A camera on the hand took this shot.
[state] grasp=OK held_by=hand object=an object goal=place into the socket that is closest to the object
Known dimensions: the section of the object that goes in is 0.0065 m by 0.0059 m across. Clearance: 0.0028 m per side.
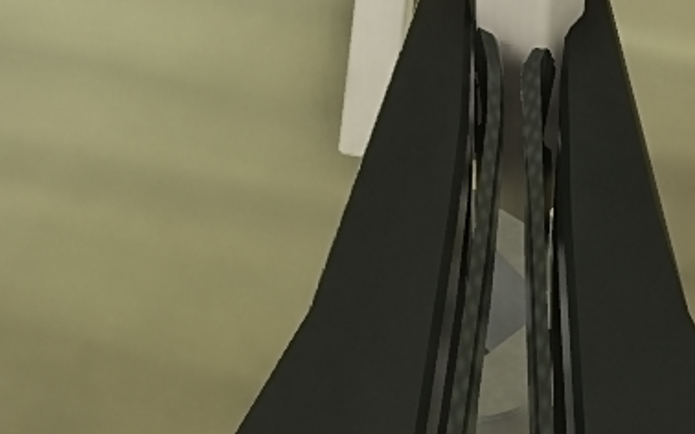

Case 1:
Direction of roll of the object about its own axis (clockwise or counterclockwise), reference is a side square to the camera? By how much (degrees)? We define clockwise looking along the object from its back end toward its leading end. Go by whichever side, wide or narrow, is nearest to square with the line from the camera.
32° clockwise
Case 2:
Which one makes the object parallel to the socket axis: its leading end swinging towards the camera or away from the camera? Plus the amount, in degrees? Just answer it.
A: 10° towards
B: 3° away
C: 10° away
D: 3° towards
D
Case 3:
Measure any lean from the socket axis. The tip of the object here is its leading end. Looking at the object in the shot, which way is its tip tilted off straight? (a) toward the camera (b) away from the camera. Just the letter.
b
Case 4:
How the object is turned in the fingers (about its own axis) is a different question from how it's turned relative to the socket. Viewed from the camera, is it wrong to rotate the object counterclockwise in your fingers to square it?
No
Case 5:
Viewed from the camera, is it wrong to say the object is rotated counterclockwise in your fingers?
Yes
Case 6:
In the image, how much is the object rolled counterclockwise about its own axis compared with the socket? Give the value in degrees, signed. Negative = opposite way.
16
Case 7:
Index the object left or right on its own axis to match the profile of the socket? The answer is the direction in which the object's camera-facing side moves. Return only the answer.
Left
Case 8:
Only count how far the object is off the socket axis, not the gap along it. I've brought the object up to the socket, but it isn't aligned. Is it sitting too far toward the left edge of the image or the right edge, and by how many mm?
The right edge, 5 mm
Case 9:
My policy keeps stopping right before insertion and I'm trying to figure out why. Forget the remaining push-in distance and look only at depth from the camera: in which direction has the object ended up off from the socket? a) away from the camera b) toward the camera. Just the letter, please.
b
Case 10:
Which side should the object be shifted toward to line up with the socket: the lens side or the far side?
the far side
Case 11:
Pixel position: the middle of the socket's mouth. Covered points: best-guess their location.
x=467, y=297
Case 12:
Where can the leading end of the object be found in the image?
x=523, y=189
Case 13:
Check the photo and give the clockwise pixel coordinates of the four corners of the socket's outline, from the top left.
x=385, y=288, x=474, y=226, x=550, y=306, x=461, y=373
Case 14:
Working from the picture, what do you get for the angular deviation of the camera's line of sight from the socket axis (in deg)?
30
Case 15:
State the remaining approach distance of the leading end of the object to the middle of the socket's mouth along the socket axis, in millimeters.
29 mm
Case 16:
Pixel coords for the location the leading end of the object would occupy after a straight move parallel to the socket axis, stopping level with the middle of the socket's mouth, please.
x=515, y=354
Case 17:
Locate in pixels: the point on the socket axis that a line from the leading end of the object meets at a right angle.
x=469, y=129
